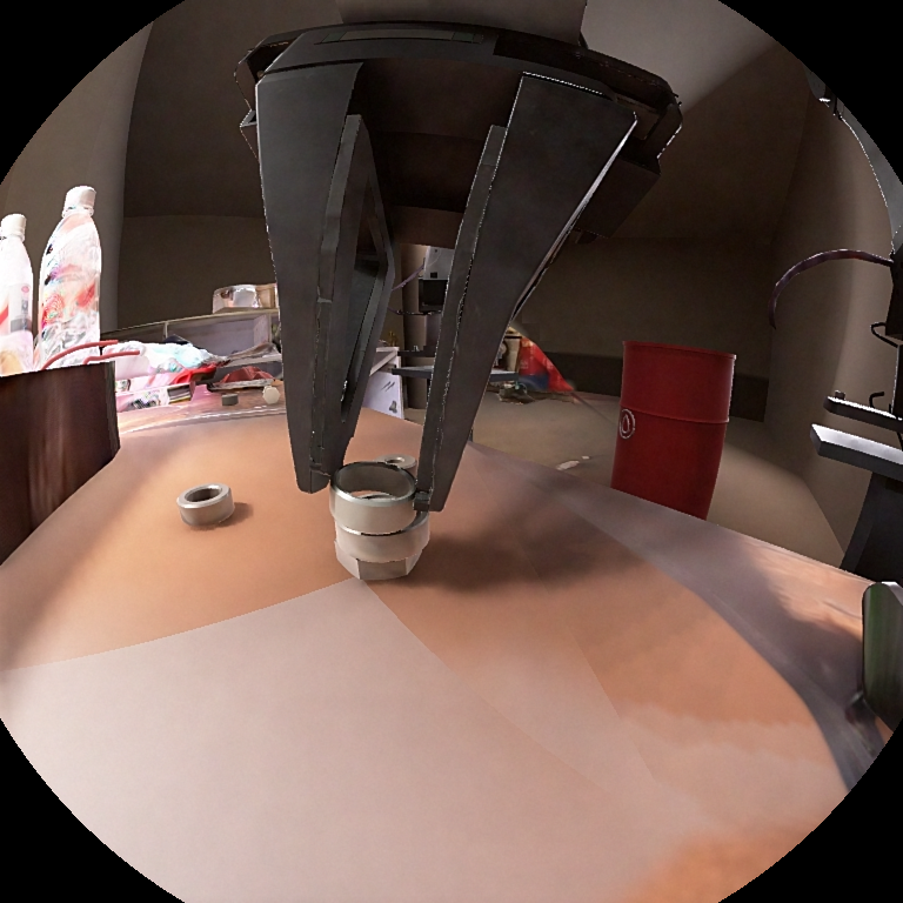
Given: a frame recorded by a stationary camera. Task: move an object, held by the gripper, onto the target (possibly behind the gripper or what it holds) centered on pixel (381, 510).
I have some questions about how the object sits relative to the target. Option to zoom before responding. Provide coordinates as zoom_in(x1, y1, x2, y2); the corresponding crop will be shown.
zoom_in(250, 400, 470, 620)
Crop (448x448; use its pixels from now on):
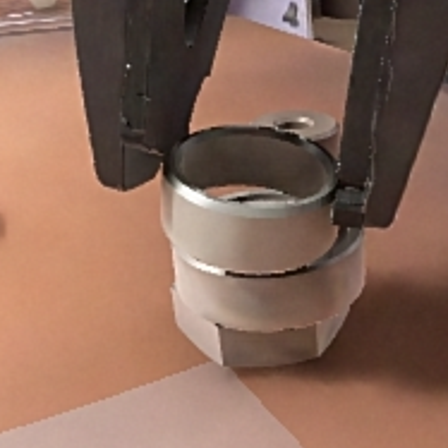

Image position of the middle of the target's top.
(267, 224)

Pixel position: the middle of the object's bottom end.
(249, 224)

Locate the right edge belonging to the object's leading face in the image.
(336, 227)

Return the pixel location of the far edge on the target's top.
(263, 186)

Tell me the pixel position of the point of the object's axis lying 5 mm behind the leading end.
(252, 180)

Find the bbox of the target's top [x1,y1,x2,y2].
[170, 186, 364, 272]

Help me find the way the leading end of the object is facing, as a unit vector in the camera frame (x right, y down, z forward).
[-0.17, 0.91, 0.38]

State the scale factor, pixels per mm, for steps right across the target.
9.0

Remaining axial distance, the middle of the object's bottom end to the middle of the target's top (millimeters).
4 mm

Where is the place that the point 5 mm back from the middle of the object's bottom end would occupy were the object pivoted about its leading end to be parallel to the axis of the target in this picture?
(245, 177)

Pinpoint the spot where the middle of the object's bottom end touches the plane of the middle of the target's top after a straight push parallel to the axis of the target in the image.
(252, 257)

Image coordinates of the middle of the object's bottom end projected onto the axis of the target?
(264, 193)

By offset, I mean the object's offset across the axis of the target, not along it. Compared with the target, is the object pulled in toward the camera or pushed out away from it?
Pulled in

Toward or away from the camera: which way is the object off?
Toward the camera

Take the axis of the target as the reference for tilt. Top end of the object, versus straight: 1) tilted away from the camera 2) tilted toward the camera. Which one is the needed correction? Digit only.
1

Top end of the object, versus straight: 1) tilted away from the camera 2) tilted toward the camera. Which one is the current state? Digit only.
2

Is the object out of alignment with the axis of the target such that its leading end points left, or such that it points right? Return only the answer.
left
